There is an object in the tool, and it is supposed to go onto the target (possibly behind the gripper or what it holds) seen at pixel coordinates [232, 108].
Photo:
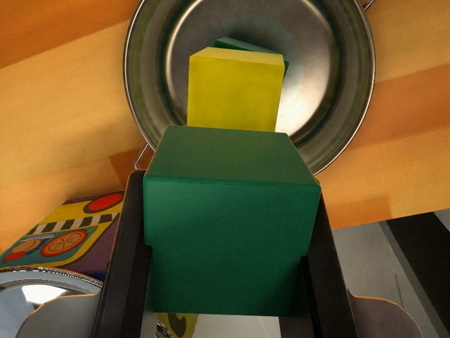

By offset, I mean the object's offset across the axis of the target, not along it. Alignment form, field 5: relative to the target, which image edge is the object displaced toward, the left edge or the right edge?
Right edge
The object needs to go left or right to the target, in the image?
Left
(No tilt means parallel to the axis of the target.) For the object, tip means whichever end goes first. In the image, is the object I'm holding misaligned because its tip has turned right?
No
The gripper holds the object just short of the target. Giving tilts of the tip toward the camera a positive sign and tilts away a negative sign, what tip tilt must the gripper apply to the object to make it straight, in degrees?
+4°
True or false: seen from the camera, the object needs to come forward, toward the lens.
True
